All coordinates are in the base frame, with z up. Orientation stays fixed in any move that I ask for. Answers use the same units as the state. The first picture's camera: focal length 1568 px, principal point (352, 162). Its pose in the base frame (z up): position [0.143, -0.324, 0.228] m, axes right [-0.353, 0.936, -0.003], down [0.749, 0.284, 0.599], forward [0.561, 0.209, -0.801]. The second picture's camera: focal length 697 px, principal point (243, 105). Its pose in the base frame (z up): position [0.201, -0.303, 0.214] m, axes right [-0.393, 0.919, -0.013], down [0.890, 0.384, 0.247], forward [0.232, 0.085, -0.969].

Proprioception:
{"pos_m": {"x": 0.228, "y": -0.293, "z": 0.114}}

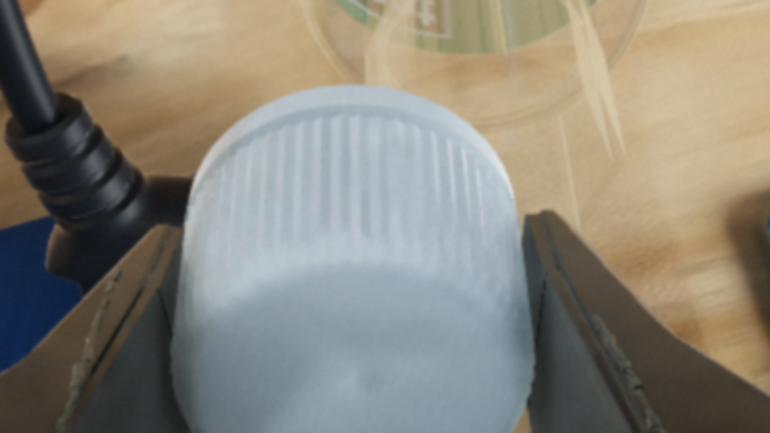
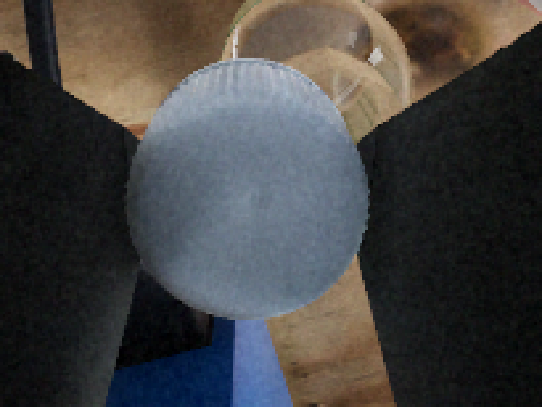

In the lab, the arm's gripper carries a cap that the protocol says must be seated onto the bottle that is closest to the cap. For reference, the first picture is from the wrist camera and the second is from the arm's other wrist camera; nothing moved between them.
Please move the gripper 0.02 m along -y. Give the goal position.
{"x": 0.228, "y": -0.313, "z": 0.114}
